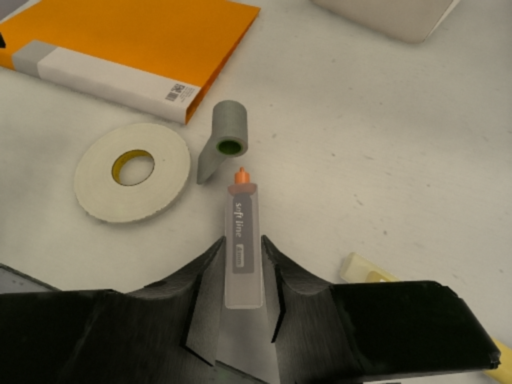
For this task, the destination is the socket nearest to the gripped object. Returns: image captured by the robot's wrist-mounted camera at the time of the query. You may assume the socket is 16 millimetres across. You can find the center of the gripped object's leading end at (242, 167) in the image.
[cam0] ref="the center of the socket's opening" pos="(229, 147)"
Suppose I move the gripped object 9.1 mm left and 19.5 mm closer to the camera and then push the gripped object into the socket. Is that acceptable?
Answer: No. Swing the gripped object's back end 2 deg closer to the camera, pivoting on its leading end. Then make that move, and push it straight in.

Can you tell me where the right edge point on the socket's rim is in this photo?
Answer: (241, 148)

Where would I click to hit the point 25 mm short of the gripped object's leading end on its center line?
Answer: (242, 196)

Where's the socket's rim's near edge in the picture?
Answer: (229, 140)

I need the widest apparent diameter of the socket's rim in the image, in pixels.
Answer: 23

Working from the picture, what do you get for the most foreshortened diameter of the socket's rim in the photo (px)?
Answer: 13

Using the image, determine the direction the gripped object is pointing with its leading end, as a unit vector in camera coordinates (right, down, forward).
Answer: [-0.04, -0.94, 0.35]

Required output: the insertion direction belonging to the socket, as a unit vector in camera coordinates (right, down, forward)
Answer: [-0.04, -0.92, 0.38]

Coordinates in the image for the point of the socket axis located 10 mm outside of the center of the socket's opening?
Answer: (229, 159)

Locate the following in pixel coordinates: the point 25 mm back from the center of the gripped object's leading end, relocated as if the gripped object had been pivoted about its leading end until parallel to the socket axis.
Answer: (242, 196)
